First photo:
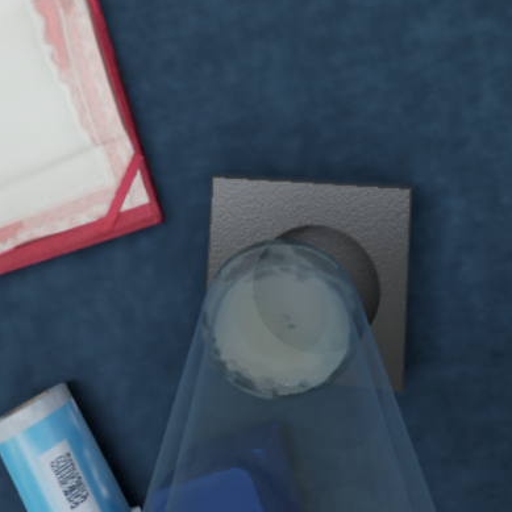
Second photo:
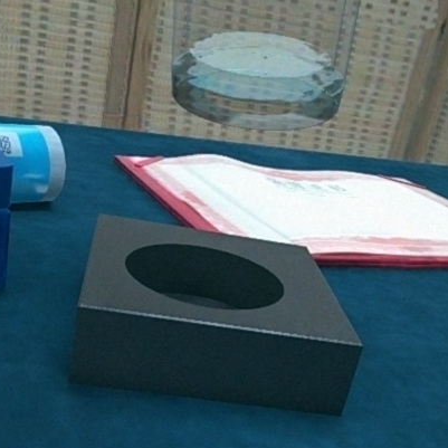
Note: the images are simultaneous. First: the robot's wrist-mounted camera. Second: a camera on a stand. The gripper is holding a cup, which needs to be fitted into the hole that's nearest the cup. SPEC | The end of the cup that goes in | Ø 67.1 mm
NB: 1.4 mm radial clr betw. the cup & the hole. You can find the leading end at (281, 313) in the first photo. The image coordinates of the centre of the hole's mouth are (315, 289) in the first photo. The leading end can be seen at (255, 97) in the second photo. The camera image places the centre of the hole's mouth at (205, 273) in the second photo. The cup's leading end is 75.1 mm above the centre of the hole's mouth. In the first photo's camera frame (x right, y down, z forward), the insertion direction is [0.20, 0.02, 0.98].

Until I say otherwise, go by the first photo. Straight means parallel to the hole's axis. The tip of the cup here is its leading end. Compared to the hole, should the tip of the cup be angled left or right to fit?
Right.

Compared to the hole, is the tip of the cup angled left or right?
Left.

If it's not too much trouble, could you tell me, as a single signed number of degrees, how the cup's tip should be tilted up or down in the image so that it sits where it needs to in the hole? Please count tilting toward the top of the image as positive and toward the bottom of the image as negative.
-8°

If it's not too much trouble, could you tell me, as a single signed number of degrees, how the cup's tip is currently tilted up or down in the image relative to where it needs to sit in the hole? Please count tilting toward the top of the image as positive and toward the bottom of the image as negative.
+8°

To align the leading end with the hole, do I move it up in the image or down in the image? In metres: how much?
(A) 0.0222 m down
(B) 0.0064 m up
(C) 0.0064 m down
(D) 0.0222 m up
C

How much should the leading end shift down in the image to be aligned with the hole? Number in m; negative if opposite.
0.0064

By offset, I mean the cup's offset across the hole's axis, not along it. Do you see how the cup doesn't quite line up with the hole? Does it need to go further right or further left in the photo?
It needs to go further right.

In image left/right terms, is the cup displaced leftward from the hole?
Yes
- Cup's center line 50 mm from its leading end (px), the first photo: (284, 371)
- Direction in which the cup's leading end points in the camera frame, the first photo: [0.00, -0.12, 0.99]
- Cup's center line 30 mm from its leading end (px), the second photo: (264, 17)
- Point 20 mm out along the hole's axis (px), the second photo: (214, 230)
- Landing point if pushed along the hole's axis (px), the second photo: (218, 271)
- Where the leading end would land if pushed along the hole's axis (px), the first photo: (307, 276)

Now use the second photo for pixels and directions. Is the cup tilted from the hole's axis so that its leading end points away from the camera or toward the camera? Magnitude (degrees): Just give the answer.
Away, 13°

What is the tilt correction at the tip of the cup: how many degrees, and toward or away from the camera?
13° toward the camera
